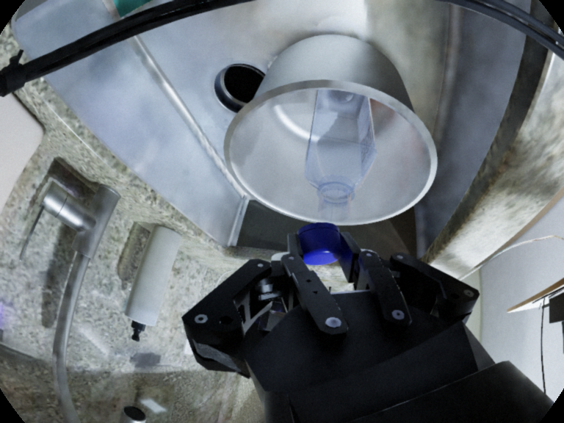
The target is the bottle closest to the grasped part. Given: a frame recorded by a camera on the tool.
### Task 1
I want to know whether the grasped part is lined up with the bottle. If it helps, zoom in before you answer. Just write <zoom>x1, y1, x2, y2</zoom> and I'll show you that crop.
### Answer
<zoom>280, 180, 390, 290</zoom>
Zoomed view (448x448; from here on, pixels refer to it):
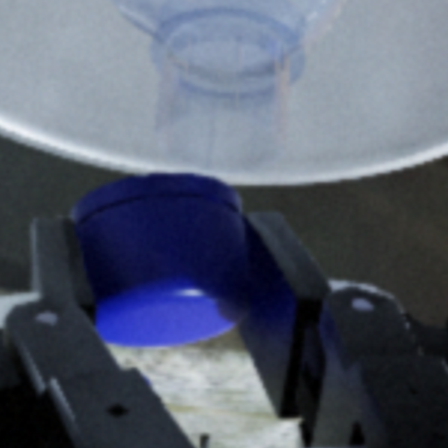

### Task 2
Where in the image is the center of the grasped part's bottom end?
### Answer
(155, 212)

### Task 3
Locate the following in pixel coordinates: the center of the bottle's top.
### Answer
(220, 145)

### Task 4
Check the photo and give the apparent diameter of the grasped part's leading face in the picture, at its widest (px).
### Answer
171 px

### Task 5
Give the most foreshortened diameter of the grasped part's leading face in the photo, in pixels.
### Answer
73 px

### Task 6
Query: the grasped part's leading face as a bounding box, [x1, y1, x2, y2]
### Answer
[69, 172, 239, 247]

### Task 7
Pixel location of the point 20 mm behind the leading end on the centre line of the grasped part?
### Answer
(165, 315)

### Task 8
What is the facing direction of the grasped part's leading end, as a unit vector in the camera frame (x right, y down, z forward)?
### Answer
[-0.03, -0.86, 0.51]

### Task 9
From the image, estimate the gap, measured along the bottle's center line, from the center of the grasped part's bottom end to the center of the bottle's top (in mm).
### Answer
16.1 mm

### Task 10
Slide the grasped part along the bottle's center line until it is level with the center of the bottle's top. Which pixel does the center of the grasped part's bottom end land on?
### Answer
(165, 136)

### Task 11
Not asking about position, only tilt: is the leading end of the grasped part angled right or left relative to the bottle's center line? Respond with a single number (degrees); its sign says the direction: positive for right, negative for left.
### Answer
-13

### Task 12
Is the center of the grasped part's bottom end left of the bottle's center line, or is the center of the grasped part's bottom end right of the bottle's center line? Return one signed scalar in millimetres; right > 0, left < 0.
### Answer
-10.7

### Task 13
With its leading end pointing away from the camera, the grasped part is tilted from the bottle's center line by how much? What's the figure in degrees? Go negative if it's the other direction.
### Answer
2
